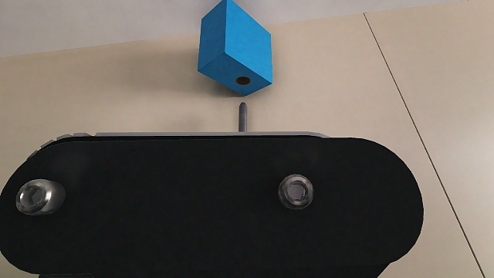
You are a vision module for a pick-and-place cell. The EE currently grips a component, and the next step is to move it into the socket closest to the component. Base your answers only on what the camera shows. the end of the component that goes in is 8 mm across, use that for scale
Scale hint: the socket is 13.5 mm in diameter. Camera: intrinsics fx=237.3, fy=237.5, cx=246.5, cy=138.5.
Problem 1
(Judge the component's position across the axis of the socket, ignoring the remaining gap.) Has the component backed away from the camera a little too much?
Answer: Yes

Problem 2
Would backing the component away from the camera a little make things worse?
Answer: Yes

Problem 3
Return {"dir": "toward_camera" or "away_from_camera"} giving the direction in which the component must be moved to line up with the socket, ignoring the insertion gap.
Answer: {"dir": "toward_camera"}

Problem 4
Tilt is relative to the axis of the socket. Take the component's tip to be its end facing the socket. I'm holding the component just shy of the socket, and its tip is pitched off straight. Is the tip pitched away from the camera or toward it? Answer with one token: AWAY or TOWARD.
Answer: AWAY
